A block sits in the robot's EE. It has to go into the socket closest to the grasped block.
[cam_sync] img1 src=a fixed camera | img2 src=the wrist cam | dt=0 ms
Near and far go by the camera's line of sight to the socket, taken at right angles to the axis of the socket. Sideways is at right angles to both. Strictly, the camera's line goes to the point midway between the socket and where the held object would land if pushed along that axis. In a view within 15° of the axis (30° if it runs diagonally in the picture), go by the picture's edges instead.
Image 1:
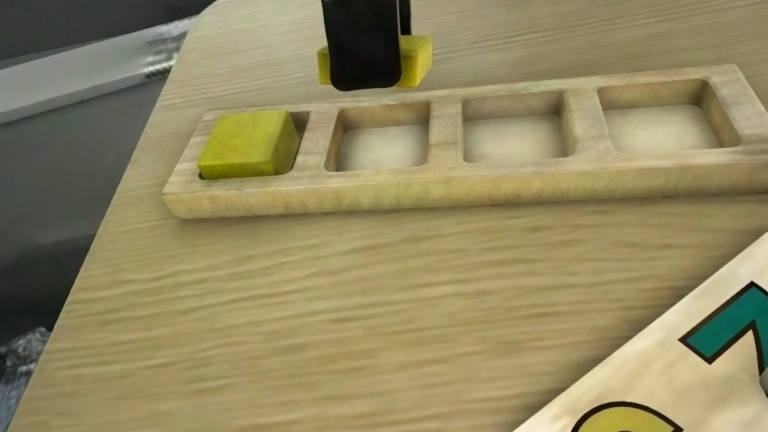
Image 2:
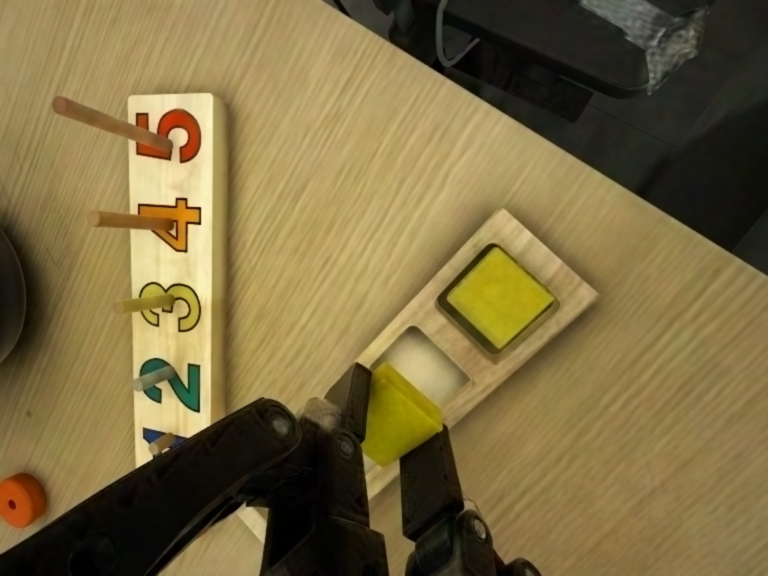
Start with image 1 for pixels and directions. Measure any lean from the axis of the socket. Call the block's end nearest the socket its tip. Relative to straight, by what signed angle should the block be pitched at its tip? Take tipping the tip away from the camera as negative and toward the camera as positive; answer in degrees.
-18°
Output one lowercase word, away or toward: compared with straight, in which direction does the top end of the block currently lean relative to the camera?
away
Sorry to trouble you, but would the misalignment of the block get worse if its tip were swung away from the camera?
No
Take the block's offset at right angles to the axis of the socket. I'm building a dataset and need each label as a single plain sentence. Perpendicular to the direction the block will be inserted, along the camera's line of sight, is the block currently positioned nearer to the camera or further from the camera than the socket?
It is positioned nearer to the camera.
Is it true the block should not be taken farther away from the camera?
No
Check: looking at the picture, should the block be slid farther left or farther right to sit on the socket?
Farther left
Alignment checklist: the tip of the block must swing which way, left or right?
right
